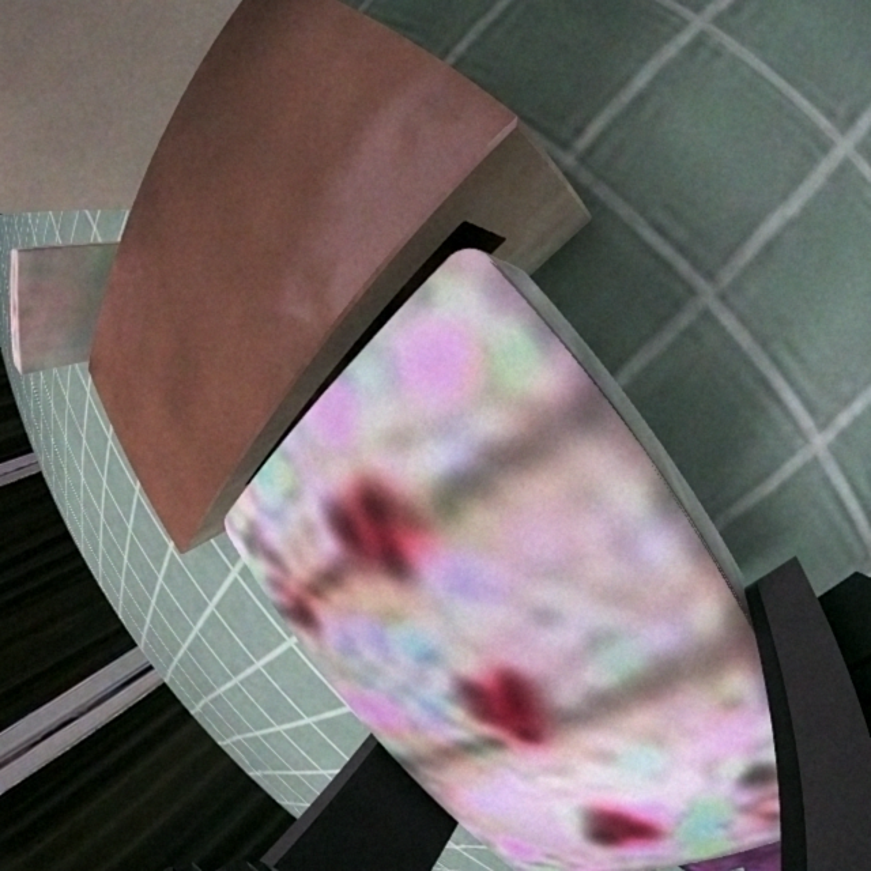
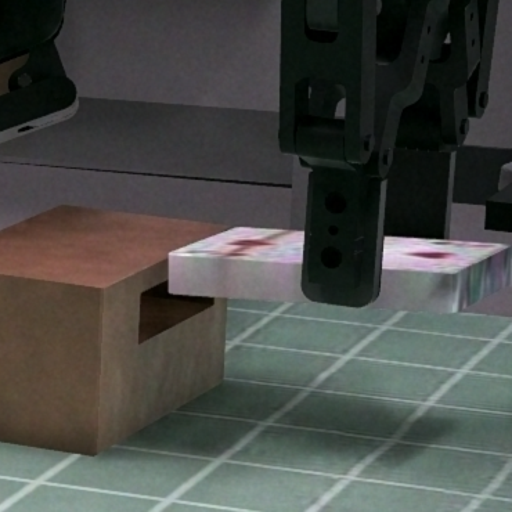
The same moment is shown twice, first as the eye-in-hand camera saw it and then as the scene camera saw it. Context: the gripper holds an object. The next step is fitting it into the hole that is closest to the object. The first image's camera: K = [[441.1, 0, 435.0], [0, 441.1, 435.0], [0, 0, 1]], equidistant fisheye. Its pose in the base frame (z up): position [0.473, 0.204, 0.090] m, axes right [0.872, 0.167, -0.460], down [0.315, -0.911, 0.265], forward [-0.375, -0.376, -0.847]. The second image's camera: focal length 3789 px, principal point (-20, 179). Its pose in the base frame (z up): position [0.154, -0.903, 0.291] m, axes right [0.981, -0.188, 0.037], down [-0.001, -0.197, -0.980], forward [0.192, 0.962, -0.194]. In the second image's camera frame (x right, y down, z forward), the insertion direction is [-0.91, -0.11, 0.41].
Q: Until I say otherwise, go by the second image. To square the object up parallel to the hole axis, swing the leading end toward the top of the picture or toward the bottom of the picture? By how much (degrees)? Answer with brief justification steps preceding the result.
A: Leading end at (200, 259)
50 mm back along its center line: (357, 270)
If it were straight, that would be at (356, 280)
The difference has a component of 9.9 px toward the top of the picture
At about 3.36 px/mm, that's 9.9 / 3.36 = 2.9 mm
Its back end leans asin(2.9 / 50) = 3° that way, so its leading end points toward the bottom of the picture
Final answer: 3 degrees up
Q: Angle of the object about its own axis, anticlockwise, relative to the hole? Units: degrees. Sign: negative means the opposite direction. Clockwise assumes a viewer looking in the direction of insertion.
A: -2
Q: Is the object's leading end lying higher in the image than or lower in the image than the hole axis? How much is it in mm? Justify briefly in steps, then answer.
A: Leading end at (200, 259), hole at (178, 299)
Gap along the axis ≈ 5.6 mm
Pushed straight in, it lands at (183, 257)
Its miss has a component of 42.4 px toward the top of the picture
Scale that way ≈ 3.29 px/mm
Offset = 42.4 / 3.29 = 12.9 mm
Final answer: 12.9 mm higher
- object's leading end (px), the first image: (330, 410)
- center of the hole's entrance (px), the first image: (353, 375)
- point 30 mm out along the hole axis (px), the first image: (470, 527)
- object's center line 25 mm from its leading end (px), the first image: (443, 570)
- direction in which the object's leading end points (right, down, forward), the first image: [-0.59, -0.80, 0.14]
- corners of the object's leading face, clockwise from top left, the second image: (166, 253), (233, 226), (233, 265), (165, 293)
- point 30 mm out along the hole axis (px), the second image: (270, 311)
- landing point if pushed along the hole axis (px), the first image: (307, 378)
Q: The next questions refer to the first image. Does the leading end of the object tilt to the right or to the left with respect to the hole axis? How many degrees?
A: 2 degrees right
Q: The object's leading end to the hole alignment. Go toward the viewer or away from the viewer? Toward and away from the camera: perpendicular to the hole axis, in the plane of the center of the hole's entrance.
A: away
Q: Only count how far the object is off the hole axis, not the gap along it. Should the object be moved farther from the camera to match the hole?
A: Yes
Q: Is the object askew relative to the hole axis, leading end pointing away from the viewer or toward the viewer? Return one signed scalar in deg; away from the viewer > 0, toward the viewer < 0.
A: 3
